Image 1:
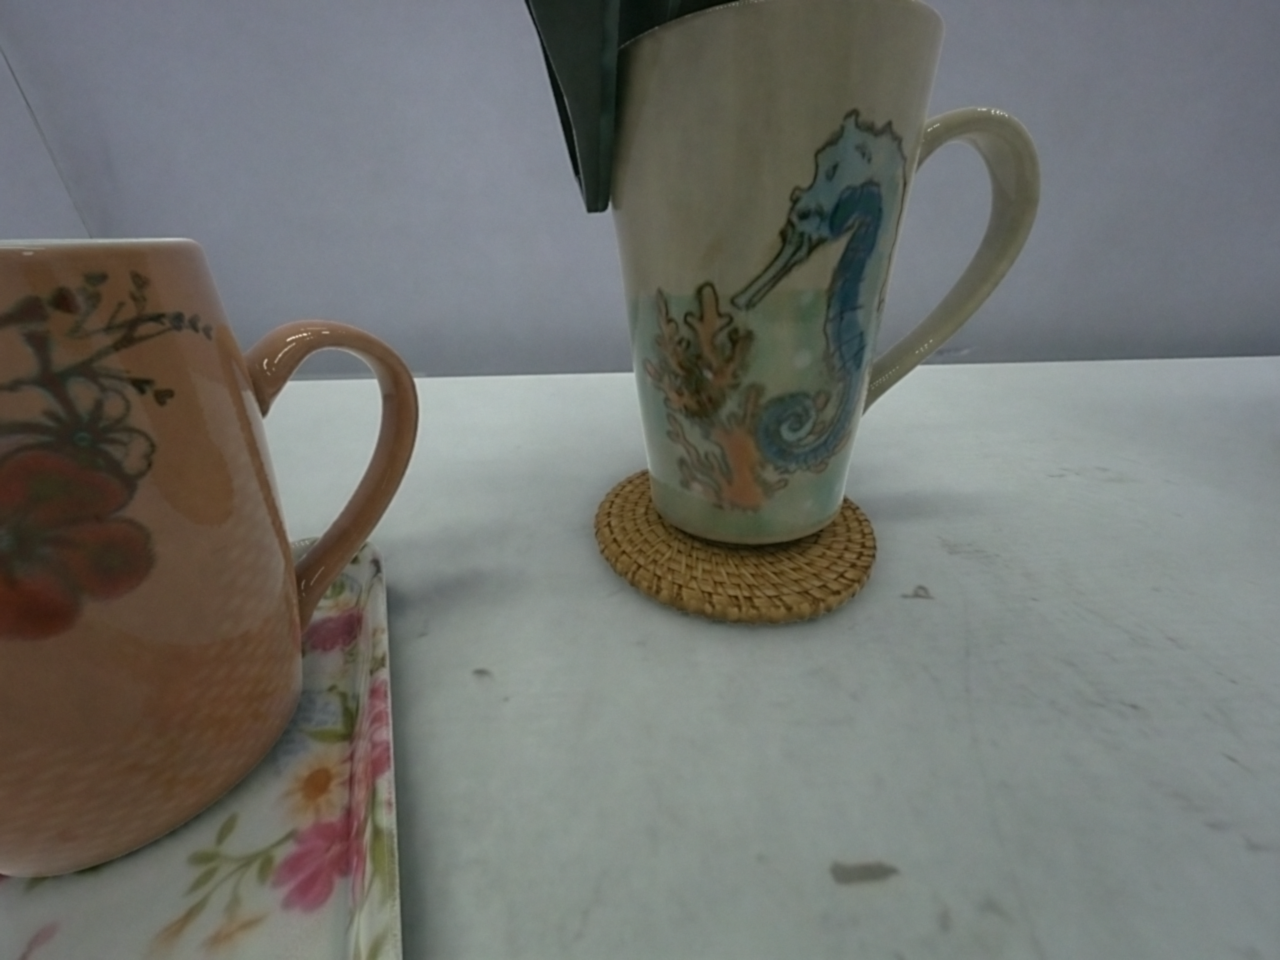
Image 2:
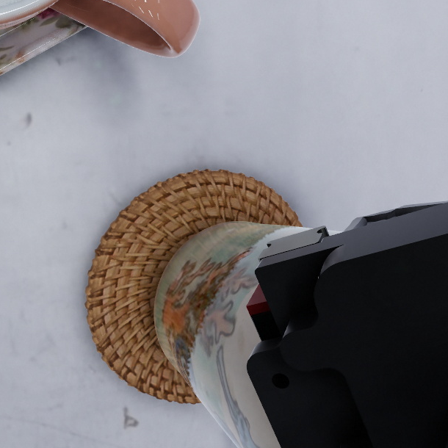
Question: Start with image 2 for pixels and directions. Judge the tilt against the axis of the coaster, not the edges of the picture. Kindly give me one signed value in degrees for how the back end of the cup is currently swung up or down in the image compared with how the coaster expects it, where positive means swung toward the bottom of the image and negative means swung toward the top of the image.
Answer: -4°

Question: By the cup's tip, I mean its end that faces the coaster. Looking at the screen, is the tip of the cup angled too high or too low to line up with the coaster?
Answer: Too low

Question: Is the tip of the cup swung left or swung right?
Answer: It's swung left.

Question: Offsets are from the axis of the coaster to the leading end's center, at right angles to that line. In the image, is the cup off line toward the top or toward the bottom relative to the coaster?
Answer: Toward the bottom

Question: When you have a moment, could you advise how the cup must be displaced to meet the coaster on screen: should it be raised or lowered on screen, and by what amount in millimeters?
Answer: Raised, 5 mm

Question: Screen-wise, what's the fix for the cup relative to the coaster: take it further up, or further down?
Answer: Take it further up on the screen.

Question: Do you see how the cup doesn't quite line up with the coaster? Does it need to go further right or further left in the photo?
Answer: It needs to go further left.
